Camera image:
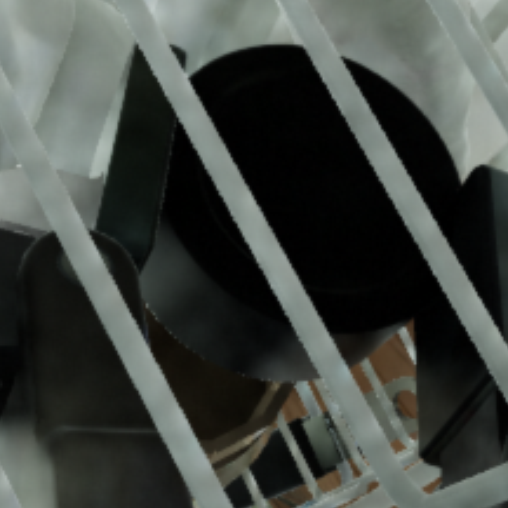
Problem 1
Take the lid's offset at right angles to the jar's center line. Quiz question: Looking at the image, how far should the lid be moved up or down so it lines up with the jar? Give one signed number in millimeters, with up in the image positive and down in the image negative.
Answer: -8.7 mm
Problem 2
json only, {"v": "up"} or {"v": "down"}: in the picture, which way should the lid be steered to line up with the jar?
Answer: {"v": "down"}
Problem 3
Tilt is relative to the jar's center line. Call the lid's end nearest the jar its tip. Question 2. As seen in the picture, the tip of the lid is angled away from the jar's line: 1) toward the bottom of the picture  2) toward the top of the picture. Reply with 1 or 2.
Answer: 1
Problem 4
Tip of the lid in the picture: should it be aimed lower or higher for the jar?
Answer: higher
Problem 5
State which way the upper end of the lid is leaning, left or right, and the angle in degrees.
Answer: Right, 5 degrees
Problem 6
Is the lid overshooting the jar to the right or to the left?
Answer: right
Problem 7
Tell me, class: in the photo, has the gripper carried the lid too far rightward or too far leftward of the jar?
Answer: It has carried it too far rightward.
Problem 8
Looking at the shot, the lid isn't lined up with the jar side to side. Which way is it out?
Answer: Right
